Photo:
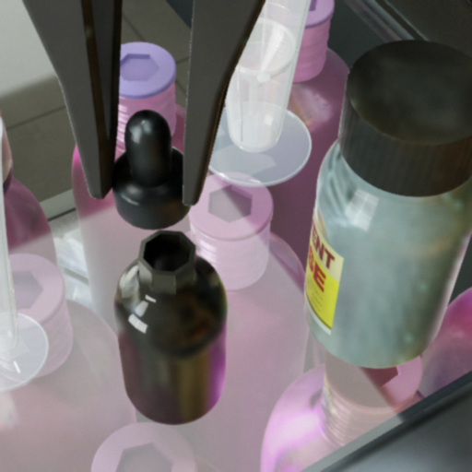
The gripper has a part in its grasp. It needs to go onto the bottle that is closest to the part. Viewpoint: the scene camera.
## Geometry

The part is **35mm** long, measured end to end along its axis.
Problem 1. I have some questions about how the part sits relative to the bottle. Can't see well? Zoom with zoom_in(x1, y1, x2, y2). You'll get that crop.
zoom_in(10, 60, 290, 340)
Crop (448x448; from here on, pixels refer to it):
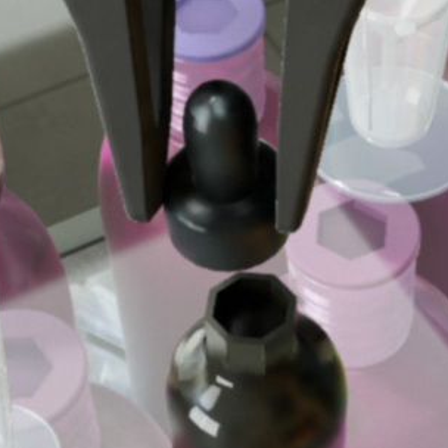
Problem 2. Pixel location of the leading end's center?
[230, 221]
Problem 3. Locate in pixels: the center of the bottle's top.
[250, 307]
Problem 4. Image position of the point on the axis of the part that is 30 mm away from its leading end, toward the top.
[219, 115]
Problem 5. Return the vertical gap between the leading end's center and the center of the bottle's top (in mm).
19.0 mm
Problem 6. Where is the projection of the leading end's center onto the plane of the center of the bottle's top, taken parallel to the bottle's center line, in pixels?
[235, 287]
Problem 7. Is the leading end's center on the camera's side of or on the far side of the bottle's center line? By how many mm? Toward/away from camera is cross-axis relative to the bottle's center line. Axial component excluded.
far side, 4.8 mm
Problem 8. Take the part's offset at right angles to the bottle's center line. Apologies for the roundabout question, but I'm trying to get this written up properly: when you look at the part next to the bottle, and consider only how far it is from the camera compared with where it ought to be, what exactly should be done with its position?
Move it closer to the camera
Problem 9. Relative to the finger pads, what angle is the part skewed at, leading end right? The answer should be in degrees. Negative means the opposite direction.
-1
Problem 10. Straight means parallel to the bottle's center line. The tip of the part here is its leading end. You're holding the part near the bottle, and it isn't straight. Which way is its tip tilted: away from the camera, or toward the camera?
away
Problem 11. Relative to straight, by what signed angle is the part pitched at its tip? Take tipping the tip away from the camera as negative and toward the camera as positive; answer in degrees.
-6°
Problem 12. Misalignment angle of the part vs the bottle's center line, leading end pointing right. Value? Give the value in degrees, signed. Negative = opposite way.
1
